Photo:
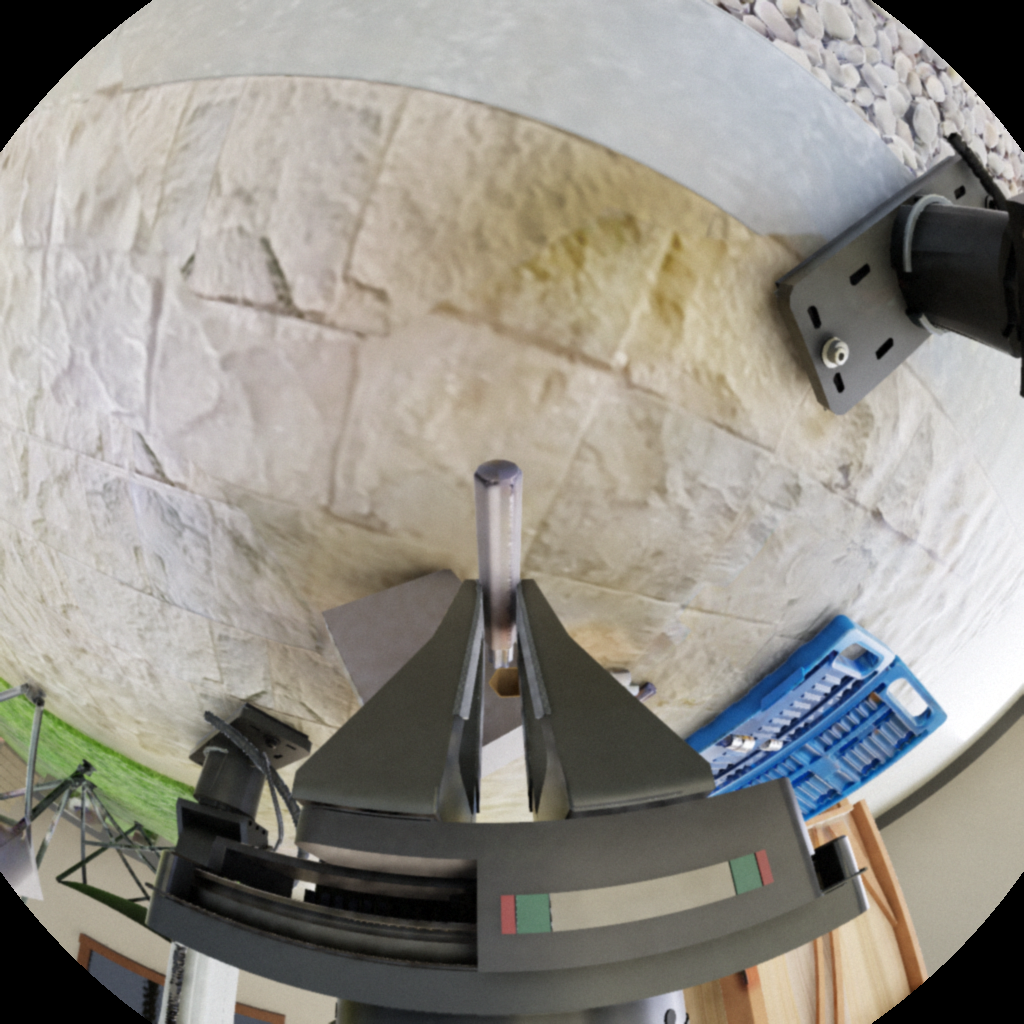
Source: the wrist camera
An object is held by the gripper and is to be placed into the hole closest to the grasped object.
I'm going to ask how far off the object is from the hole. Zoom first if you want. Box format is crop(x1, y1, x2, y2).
crop(430, 550, 640, 760)
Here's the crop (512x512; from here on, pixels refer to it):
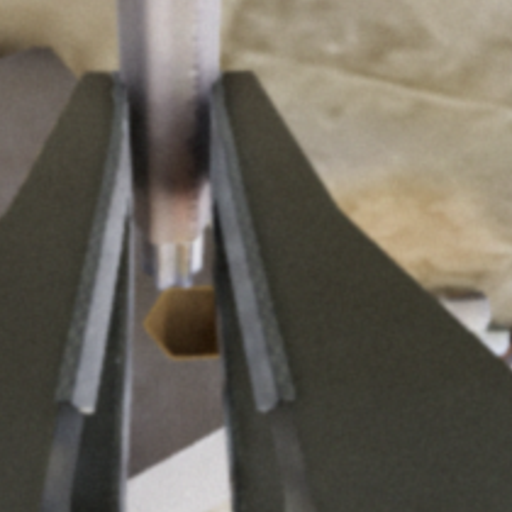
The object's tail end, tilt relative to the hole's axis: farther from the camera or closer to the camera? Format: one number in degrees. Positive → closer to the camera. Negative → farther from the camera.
+5
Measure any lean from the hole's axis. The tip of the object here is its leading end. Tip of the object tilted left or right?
Right
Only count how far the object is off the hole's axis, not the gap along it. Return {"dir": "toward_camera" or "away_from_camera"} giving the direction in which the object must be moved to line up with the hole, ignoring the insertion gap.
{"dir": "away_from_camera"}
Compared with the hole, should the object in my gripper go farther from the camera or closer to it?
It should go farther from the camera.
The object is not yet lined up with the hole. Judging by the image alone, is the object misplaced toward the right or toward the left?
Toward the left
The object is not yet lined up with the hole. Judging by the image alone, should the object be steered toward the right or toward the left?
Toward the right
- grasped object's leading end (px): [172, 269]
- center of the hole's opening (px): [194, 322]
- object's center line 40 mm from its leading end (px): [169, 70]
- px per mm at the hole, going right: 6.4
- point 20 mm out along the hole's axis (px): [202, 243]
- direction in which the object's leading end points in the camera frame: [-0.01, 0.80, 0.60]
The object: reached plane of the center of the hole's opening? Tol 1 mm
no
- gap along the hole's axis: 22 mm
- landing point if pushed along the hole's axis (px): [166, 354]
